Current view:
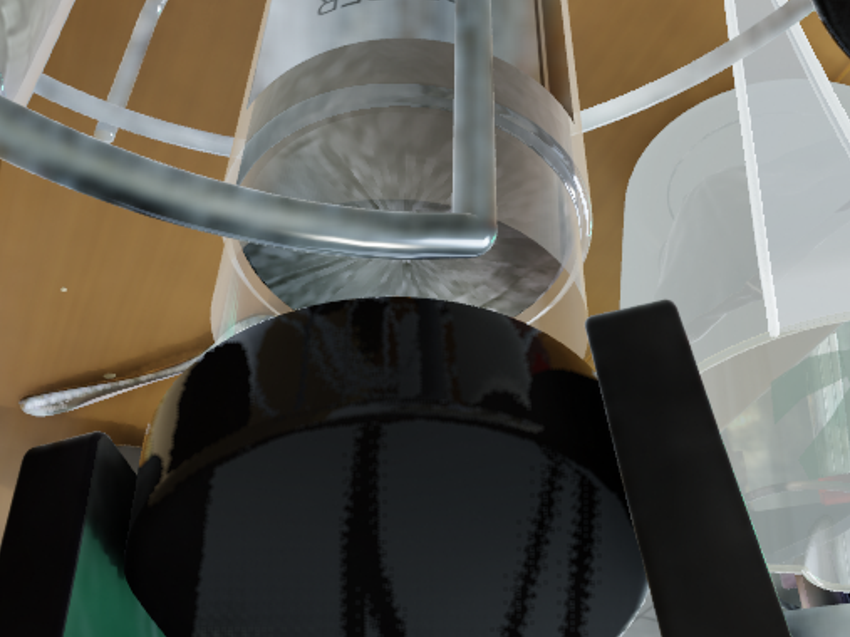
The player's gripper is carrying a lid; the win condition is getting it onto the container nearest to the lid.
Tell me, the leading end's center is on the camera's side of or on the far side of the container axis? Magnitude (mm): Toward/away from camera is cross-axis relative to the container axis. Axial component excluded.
2 mm to the camera's side
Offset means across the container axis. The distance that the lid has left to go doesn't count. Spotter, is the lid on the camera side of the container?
Yes
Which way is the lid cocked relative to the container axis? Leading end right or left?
Left
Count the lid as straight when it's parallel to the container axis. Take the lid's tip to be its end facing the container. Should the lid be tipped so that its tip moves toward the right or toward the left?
Its tip should move toward the right.
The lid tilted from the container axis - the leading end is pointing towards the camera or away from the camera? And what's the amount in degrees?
7° away
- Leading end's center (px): x=384, y=477
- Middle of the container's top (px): x=402, y=243
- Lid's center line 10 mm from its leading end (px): x=389, y=568
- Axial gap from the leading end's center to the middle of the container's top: 33 mm
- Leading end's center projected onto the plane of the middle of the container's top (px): x=399, y=230
